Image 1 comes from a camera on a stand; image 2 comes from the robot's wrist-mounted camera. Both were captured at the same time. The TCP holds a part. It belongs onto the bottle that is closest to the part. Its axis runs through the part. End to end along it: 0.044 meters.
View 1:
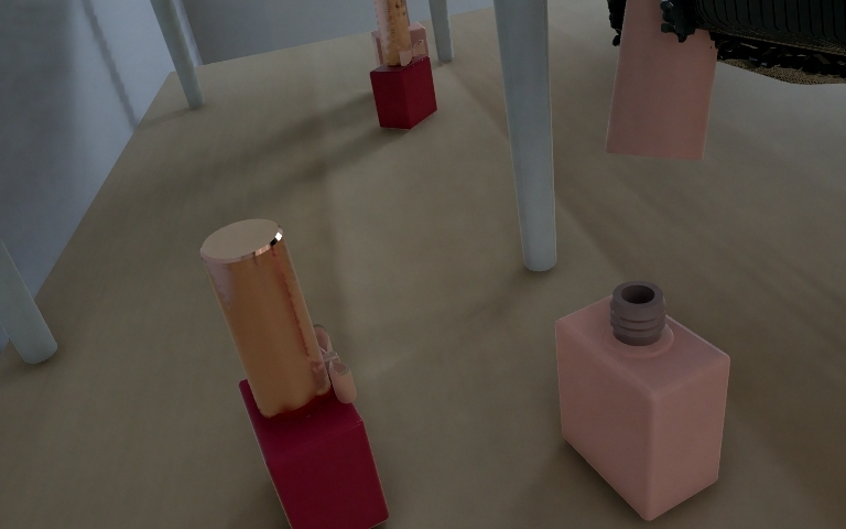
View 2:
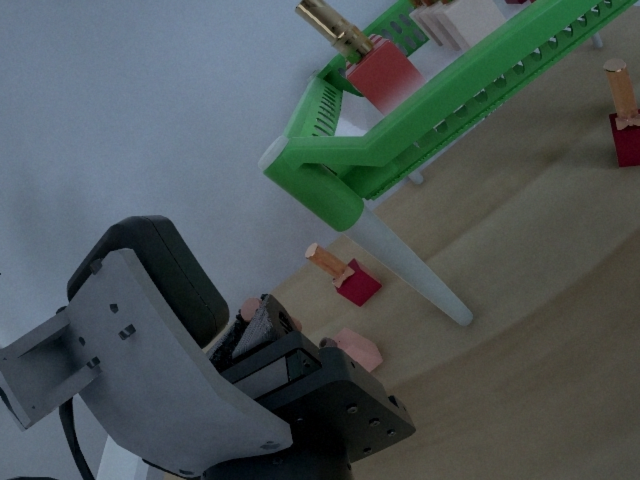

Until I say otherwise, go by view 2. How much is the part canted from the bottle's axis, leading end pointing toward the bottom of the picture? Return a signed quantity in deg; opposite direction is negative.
-0.8
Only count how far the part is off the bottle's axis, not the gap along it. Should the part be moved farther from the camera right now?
Yes
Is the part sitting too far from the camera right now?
No
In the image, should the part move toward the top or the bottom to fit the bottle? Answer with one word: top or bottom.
top
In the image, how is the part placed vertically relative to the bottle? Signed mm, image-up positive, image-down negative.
-2.0 mm
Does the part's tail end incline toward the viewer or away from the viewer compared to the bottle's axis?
toward
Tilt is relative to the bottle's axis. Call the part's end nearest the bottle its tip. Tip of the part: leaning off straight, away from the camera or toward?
Away
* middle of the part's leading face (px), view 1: (652, 155)
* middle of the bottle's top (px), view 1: (637, 294)
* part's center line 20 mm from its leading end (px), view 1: (668, 41)
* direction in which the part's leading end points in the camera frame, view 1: [-0.07, 0.98, 0.20]
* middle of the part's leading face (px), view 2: (291, 329)
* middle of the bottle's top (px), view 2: (323, 343)
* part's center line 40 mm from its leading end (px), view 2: (254, 311)
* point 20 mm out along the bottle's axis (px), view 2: (303, 332)
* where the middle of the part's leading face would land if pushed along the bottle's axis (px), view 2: (323, 346)
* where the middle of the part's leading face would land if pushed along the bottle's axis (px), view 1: (649, 292)
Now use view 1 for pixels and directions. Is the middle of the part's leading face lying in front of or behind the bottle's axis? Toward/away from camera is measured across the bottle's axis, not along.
behind
